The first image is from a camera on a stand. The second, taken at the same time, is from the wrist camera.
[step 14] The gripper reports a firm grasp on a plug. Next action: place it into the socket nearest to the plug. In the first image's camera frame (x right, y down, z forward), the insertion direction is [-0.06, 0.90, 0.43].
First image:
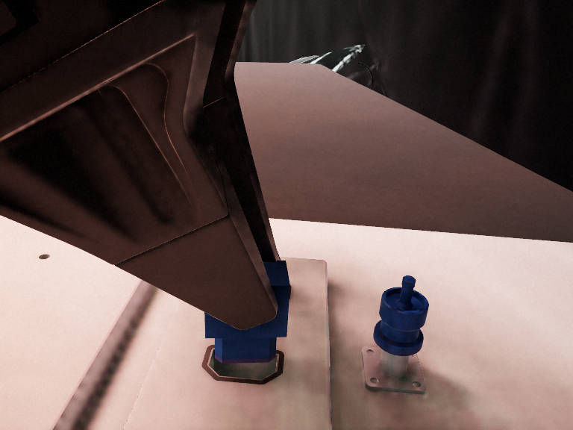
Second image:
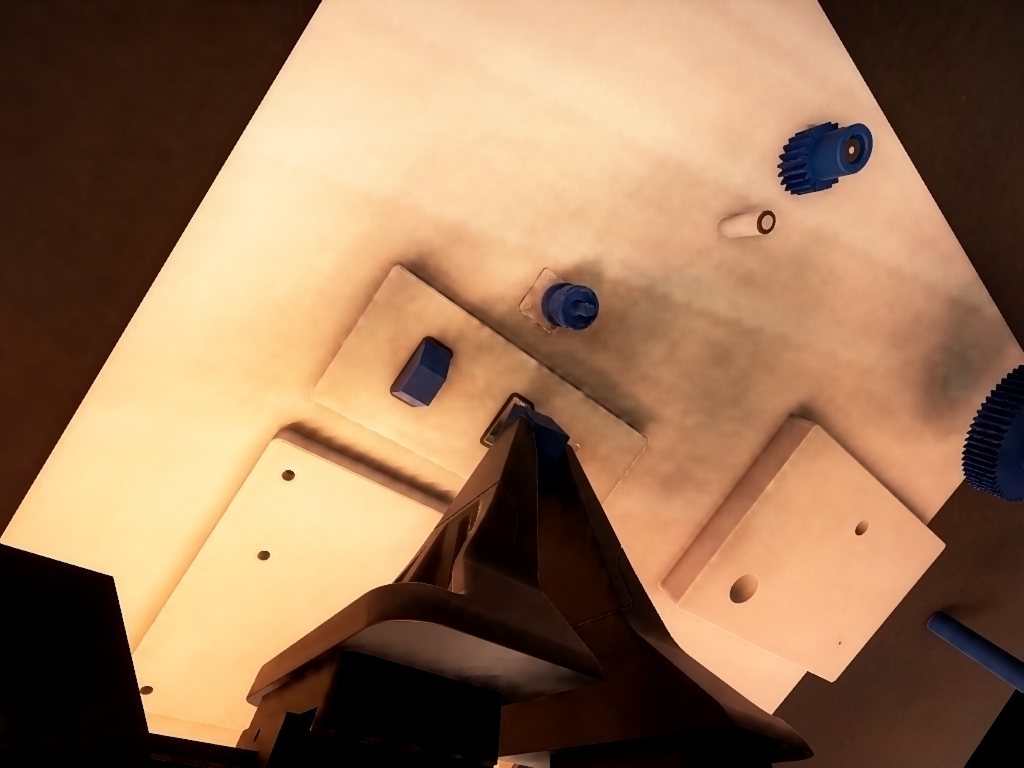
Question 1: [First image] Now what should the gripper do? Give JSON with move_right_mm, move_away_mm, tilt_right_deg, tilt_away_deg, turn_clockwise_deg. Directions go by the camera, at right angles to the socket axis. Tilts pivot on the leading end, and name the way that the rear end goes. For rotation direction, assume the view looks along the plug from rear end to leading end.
{"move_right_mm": -0.6, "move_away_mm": -0.4, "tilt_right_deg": 1, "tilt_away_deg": 0, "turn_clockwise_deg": 0}
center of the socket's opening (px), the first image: [243, 364]
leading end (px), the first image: [245, 352]
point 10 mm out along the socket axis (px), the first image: [243, 335]
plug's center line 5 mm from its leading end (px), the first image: [245, 338]
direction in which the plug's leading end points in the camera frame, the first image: [-0.05, 0.90, 0.43]
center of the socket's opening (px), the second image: [511, 425]
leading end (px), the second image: [513, 427]
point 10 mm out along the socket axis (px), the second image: [518, 436]
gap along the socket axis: 4 mm
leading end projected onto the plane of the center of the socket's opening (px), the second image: [510, 424]
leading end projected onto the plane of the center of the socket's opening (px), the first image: [245, 363]
